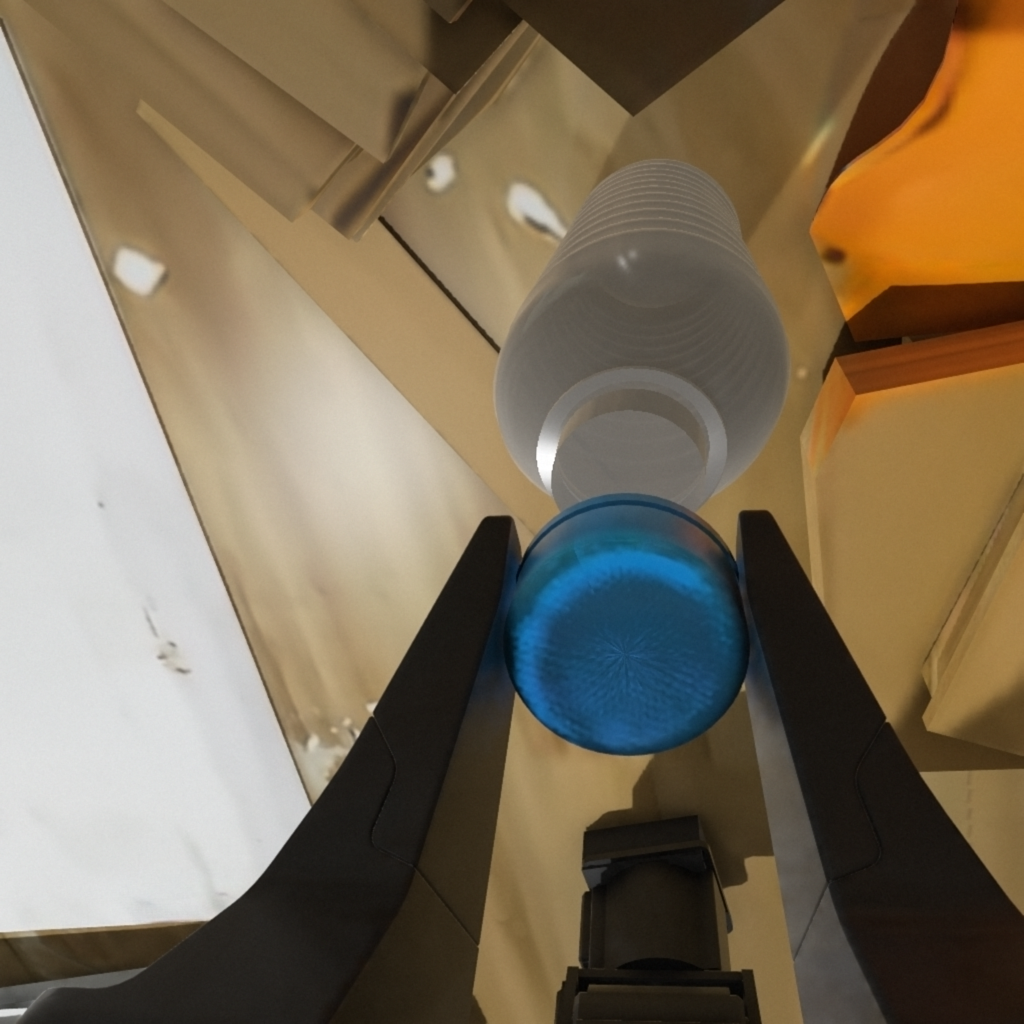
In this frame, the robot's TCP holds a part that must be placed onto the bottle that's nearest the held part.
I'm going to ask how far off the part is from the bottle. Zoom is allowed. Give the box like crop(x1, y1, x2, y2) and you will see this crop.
crop(390, 310, 890, 810)
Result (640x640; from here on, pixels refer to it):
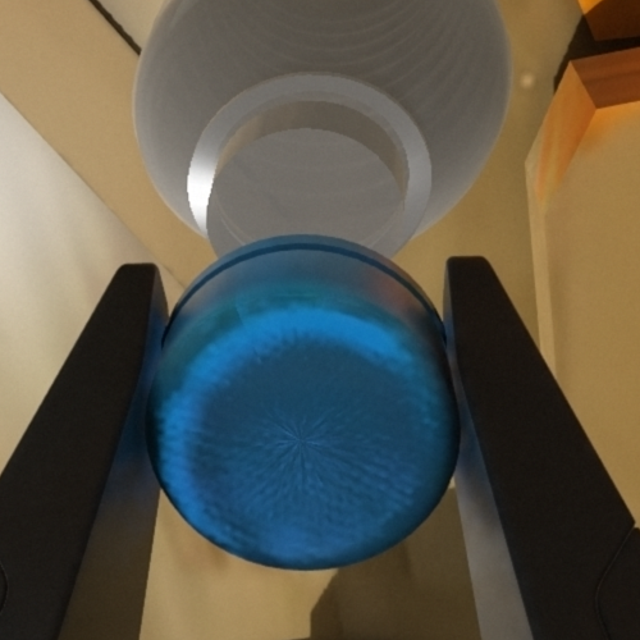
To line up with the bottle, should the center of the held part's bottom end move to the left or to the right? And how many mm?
Left, 0.2 mm
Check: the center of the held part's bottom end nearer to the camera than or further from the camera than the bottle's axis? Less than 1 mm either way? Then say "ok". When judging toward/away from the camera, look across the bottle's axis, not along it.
Further
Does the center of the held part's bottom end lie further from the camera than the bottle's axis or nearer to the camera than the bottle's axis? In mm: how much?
Further, 1.9 mm
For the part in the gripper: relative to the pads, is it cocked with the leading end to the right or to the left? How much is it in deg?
Left, 1.1°
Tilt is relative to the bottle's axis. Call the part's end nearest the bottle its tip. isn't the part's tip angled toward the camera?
no
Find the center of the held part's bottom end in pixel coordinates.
[303, 372]
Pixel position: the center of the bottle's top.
[304, 219]
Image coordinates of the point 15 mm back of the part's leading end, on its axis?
[301, 435]
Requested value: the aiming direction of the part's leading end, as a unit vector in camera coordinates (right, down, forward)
[0.12, -0.33, 0.94]
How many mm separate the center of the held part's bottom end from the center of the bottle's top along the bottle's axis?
33.8 mm
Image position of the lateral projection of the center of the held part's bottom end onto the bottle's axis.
[302, 358]
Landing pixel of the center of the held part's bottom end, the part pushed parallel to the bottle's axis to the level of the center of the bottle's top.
[305, 231]
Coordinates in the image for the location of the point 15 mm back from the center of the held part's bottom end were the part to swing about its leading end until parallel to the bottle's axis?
[303, 456]
